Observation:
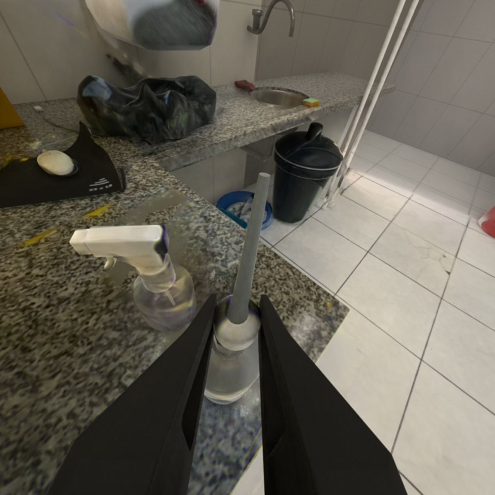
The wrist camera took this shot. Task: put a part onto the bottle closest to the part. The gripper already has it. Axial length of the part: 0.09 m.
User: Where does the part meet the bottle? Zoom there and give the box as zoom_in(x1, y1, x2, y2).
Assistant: zoom_in(160, 250, 310, 400)
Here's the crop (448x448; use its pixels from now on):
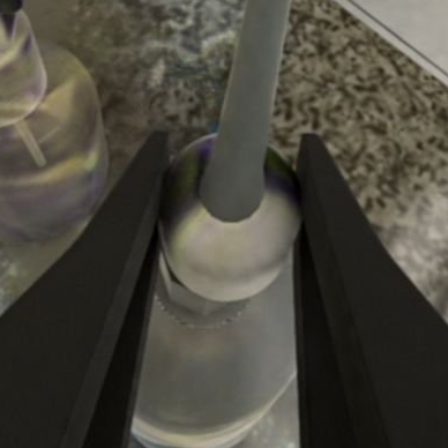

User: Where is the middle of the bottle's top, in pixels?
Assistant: [207, 244]

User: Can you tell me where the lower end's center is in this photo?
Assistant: [227, 230]

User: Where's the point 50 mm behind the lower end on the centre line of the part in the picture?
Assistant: [240, 121]

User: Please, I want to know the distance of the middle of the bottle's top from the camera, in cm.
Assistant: 13.9 cm

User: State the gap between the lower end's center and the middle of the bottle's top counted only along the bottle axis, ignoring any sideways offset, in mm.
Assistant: 9.7 mm

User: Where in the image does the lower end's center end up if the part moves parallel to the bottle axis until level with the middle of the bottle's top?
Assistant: [224, 247]

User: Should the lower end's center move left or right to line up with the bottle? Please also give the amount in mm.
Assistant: left, 3.5 mm

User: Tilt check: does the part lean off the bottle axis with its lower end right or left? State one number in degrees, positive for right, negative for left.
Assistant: 1

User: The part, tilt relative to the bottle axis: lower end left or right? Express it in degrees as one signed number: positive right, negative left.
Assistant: 1

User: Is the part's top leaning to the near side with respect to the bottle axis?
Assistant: yes

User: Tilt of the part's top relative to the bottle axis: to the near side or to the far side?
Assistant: near side
